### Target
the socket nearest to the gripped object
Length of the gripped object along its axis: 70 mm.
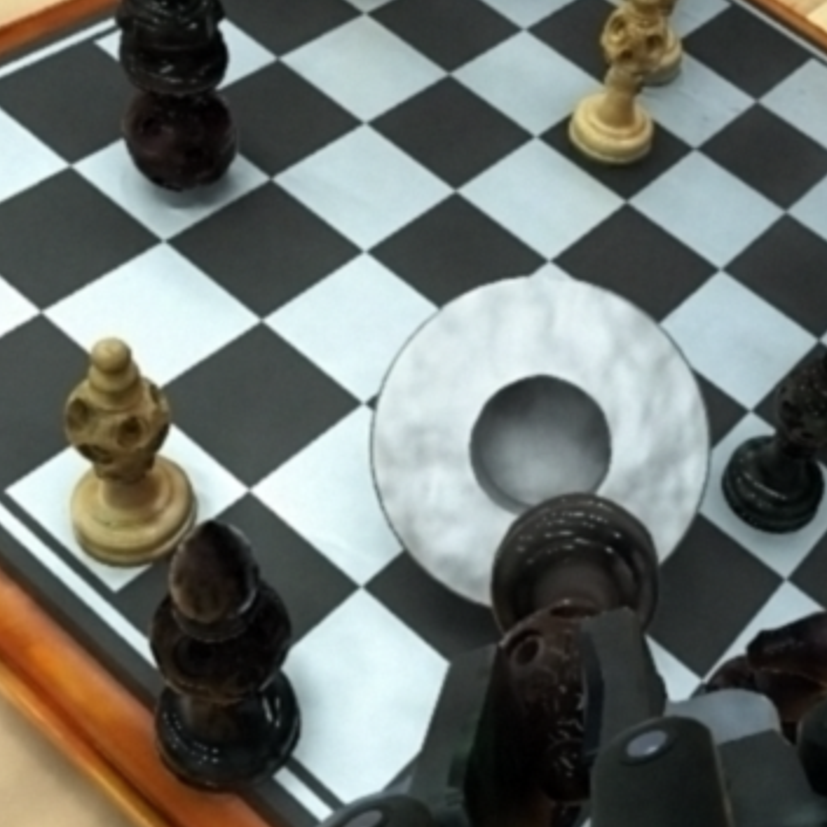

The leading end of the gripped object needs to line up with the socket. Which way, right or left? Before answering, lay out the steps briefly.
Leading end at (576, 573), socket at (541, 447)
Gap along the axis ≈ 57.3 mm
Pushed straight in, it lands at (581, 527)
Its miss has a component of 40.4 px right
Scale that way ≈ 4.63 px/mm
Offset = 40.4 / 4.63 = 8.7 mm
Final answer: Left
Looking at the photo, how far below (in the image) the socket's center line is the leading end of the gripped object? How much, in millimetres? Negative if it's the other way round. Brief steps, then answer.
Leading end at (576, 573), socket at (541, 447)
Gap along the axis ≈ 57.3 mm
Pushed straight in, it lands at (581, 527)
Its miss has a component of 80.2 px down in the image
Scale that way ≈ 4.61 px/mm
Offset = 80.2 / 4.61 = 17.4 mm
Final answer: +17.4
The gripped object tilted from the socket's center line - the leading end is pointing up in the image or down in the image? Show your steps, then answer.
Leading end at (576, 573)
50 mm back along its center line: (574, 708)
If it were straight, that would be at (569, 639)
The difference has a component of 70.0 px down in the image
At about 7.68 px/mm, that's 70.0 / 7.68 = 9.1 mm
Its rear end leans asin(9.1 / 50) = 10° that way, so its leading end points up in the image
Final answer: Up
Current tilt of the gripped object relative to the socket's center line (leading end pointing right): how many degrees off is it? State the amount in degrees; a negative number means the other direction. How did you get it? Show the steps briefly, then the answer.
Leading end at (576, 573)
50 mm back along its center line: (574, 708)
If it were straight, that would be at (569, 639)
The difference has a component of 5.1 px right
At about 7.75 px/mm, that's 5.1 / 7.75 = 0.7 mm
Its rear end leans asin(0.7 / 50) = 1° that way, so its leading end points left
Final answer: -1
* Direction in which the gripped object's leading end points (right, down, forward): [-0.05, -0.21, 0.98]
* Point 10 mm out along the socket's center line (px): (538, 450)
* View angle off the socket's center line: 5°
